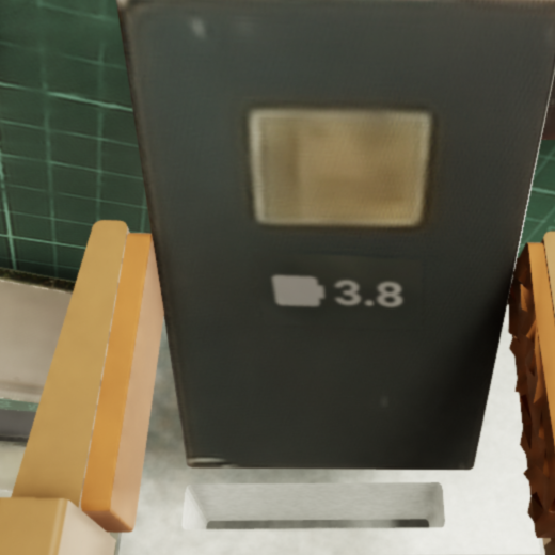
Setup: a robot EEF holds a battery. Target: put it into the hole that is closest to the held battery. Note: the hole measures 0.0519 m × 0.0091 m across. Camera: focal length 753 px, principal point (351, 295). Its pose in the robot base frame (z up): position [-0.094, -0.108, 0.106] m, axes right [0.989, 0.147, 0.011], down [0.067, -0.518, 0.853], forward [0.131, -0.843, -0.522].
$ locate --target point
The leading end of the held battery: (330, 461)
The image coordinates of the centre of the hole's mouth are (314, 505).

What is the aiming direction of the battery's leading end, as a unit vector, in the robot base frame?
[0.10, -0.93, 0.34]
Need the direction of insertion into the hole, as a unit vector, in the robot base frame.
[0.14, -0.99, 0.00]
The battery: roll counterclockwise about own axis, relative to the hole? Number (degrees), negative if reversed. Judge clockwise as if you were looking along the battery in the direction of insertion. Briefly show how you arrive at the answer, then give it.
Across its leading end, its midline runs from (188, 459) to (471, 462)
Matched to the hole, that would run from (188, 460) to (471, 462)
So it's rolled about 0°
Final answer: 0
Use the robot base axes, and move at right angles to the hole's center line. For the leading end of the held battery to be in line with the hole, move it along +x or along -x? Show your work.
Move right ≈ -3.7 mm, along [0.99, 0.14, -0.08]
Move to the far side ≈ 1.1 mm, along [-0.08, -0.01, -1.00]
x: -3.7 × 0.99 + 1.1 × -0.08 = -3.8 mm
Final answer: -x
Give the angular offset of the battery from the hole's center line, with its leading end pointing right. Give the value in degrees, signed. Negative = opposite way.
-3
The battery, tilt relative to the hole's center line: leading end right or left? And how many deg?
3 degrees left
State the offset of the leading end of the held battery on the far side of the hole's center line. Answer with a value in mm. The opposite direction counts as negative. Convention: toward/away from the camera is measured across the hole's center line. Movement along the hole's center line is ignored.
-1.1
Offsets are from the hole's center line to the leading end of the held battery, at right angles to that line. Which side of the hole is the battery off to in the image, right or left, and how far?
Right, 3.7 mm
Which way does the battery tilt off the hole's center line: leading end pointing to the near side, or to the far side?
near side
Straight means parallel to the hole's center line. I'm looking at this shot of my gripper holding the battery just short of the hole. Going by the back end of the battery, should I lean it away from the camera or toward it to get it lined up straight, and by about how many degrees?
Toward the camera, 20°
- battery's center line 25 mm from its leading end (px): (333, 350)
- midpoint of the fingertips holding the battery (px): (336, 260)
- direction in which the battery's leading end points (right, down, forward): [-0.03, 0.78, 0.62]
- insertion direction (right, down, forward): [-0.01, 0.52, 0.85]
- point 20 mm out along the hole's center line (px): (310, 473)
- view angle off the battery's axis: 39 degrees
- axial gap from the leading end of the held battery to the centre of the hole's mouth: 28.8 mm
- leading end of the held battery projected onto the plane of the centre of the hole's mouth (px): (332, 509)
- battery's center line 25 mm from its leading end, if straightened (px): (328, 400)
